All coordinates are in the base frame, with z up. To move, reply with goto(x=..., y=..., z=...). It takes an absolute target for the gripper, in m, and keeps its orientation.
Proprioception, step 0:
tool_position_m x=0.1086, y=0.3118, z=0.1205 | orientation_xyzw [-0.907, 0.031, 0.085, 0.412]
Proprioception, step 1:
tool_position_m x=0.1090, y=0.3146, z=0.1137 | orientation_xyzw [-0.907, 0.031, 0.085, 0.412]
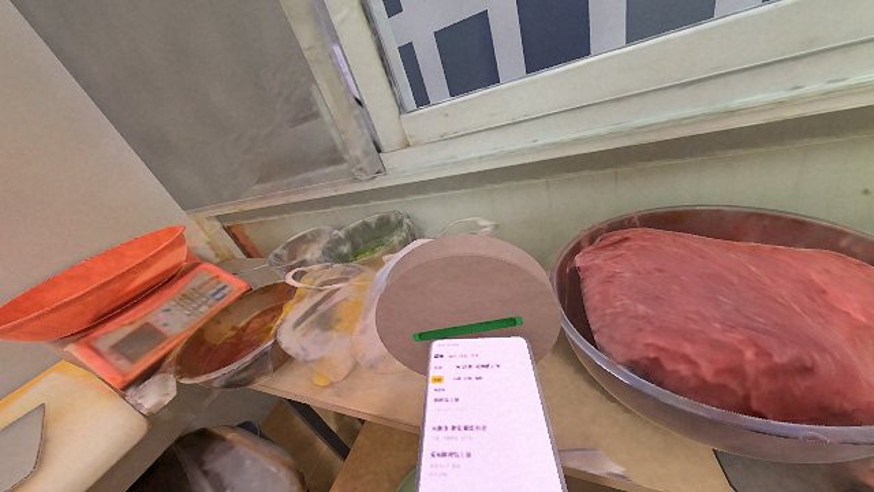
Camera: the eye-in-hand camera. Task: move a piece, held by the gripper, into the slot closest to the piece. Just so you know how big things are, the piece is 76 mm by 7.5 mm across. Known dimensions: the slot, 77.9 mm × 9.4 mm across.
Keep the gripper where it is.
goto(x=0.1090, y=0.3146, z=0.1137)

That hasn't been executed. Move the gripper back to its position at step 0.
goto(x=0.1086, y=0.3118, z=0.1205)
